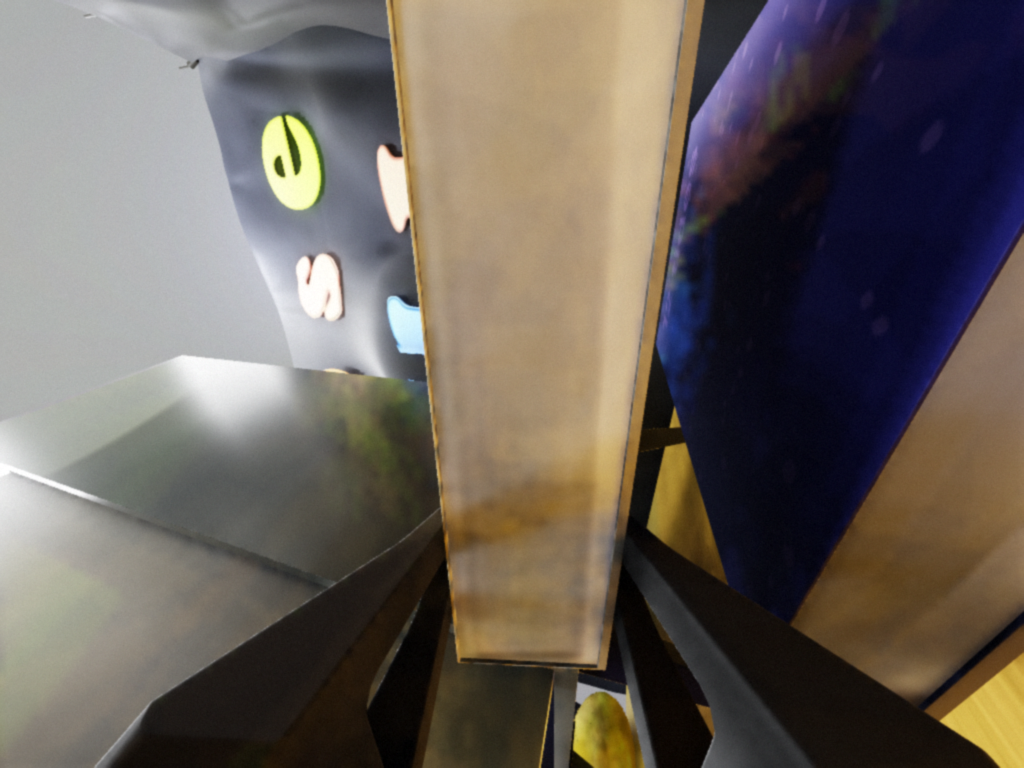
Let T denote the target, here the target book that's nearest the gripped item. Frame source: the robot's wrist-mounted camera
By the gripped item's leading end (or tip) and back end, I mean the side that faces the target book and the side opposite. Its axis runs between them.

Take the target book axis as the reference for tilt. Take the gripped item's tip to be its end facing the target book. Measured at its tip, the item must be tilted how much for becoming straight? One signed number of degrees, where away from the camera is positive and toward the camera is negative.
-15°
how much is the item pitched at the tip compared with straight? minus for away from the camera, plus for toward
-15°
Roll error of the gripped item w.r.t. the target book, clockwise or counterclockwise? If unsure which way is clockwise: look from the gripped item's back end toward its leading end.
counterclockwise
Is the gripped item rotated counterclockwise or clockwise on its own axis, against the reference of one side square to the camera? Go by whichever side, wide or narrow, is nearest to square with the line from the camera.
clockwise
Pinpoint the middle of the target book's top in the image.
[707, 260]
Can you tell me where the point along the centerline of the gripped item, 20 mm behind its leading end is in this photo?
[534, 320]
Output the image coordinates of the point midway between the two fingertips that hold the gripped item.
[531, 509]
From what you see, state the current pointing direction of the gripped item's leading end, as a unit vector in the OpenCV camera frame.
[1.00, 0.01, -0.05]
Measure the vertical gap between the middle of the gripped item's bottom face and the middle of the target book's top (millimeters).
70
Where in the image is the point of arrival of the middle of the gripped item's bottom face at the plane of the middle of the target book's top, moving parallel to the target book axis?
[696, 324]
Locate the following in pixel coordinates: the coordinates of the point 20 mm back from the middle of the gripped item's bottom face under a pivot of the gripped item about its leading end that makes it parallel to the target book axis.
[535, 319]
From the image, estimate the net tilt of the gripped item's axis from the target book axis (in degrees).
15
